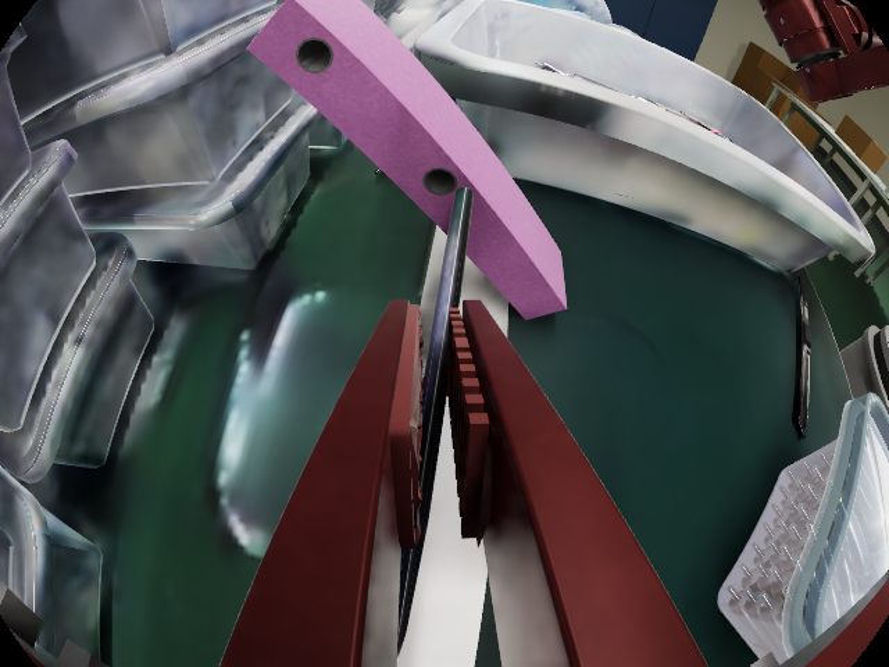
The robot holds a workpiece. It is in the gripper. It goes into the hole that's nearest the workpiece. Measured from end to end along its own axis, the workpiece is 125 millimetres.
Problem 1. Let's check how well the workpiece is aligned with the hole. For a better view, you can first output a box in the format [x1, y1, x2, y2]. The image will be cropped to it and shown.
[410, 120, 560, 270]
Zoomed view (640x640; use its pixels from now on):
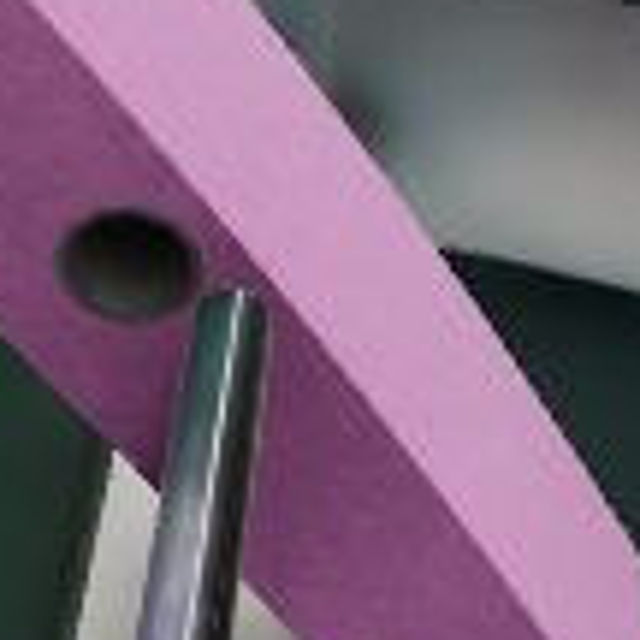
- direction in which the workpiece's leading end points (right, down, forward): [0.14, -0.92, 0.35]
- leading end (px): (234, 306)
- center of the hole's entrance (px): (129, 266)
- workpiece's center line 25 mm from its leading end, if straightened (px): (202, 562)
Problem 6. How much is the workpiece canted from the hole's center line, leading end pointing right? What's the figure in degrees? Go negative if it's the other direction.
0
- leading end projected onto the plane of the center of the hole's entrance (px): (237, 279)
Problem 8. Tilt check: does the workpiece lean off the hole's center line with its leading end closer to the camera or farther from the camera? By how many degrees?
closer, 9°
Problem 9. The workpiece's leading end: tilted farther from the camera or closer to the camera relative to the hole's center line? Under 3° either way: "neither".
closer
